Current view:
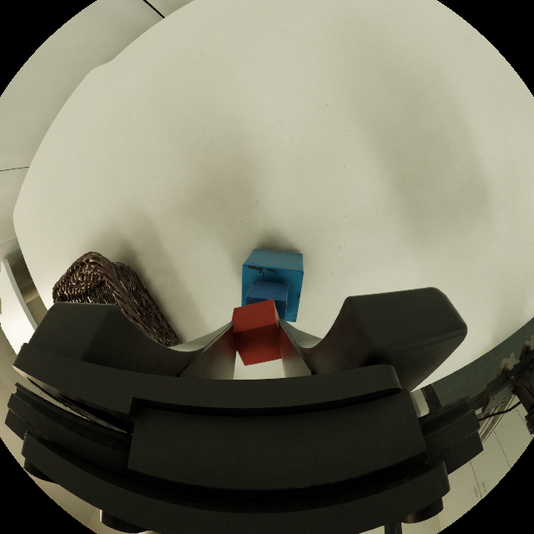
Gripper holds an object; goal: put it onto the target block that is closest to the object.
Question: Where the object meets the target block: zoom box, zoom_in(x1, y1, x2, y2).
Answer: zoom_in(200, 250, 300, 350)
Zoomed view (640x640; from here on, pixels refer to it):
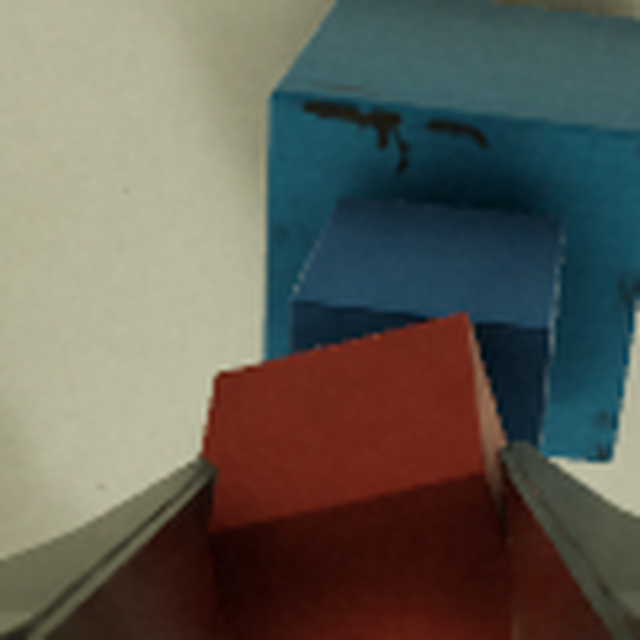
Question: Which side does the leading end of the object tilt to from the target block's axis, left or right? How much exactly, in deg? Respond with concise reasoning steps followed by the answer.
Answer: Leading end at (376, 448)
20 mm back along its center line: (376, 563)
If it were straight, that would be at (340, 559)
The difference has a component of 34.8 px right
At about 10.05 px/mm, that's 34.8 / 10.05 = 3.5 mm
Its back end leans asin(3.5 / 20) = 10° that way, so its leading end points left
Answer: 10° left
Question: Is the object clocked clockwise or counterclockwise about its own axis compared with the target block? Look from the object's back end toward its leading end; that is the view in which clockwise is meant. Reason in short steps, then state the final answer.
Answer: Across its leading end, its midline runs from (255, 476) to (499, 418)
Matched to the target block, that would run from (248, 443) to (502, 451)
So it's rolled about 18° counterclockwise
Answer: counterclockwise
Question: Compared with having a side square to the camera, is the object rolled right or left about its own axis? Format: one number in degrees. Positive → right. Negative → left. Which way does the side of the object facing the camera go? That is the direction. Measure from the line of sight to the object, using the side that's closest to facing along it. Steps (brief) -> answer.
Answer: Across its leading end, its midline runs from (255, 476) to (499, 418)
Square to the camera, that would run from (249, 447) to (503, 448)
So it's rolled about 16° left
Answer: -16
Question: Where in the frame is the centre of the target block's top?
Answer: (412, 426)
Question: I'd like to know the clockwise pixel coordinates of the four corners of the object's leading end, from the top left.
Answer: (212, 371), (466, 308), (529, 517), (295, 570)
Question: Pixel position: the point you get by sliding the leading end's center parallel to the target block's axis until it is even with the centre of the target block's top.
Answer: (383, 424)
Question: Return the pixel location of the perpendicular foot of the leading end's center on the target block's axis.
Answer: (406, 451)
